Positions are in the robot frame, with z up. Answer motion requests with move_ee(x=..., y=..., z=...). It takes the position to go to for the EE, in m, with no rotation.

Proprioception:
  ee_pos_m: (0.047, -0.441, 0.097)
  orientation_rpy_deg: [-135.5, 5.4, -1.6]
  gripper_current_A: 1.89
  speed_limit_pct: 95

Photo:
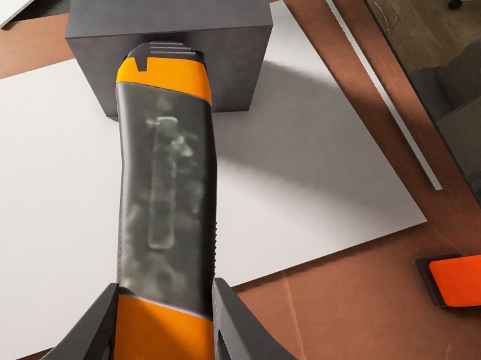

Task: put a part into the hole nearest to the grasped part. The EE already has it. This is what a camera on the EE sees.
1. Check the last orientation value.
[-135.5, 5.4, -1.6]
